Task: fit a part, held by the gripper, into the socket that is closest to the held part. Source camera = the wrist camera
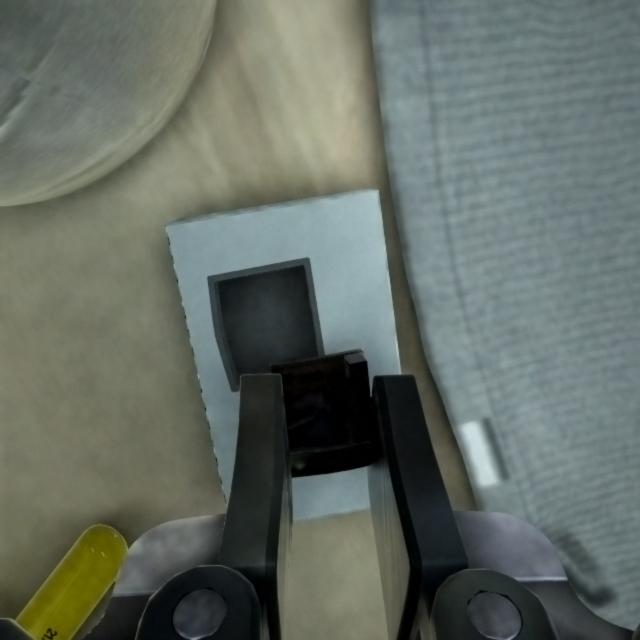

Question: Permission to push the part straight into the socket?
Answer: Not yet. Move the part 9 mm left and 13 mm closer to the camera. Then push it straight in.
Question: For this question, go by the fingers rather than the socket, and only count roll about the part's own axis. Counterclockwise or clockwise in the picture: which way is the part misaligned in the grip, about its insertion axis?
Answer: counterclockwise
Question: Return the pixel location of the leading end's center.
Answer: (320, 408)
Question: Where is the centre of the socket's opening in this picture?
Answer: (267, 326)
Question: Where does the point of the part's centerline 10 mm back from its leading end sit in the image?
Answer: (326, 430)
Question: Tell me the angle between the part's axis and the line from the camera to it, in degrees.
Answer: 22.8°
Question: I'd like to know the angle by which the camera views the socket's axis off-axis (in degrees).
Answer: 14.3°
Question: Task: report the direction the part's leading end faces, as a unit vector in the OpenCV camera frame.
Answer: [-0.10, -0.23, 0.97]
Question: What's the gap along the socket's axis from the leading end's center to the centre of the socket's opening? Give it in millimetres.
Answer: Hard to tell from nearly end-on: roughly 7 to 19 mm. A side view would settle it.
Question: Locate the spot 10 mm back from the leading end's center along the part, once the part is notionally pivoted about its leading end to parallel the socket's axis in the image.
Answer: (325, 431)
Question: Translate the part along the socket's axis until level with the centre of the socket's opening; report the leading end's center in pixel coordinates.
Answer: (315, 384)
